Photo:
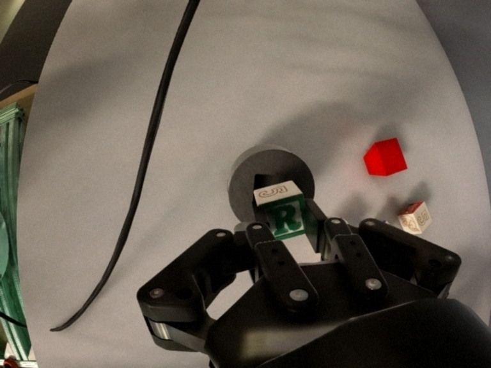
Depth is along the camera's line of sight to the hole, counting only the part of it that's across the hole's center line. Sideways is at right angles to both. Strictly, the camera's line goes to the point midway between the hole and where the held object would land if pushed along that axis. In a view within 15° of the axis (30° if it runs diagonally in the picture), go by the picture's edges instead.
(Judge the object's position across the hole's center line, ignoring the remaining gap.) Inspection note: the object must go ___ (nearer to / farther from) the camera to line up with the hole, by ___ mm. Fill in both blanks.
Nearer to, 3.4 mm

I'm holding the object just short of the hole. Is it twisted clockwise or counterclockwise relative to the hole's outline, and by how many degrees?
Counterclockwise, 18 degrees.

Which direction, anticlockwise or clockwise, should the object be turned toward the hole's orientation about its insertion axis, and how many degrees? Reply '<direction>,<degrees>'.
clockwise,18

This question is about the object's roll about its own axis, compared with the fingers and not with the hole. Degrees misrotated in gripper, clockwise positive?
-13°

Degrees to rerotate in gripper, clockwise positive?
+13°

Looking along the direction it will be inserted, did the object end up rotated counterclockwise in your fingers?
Yes
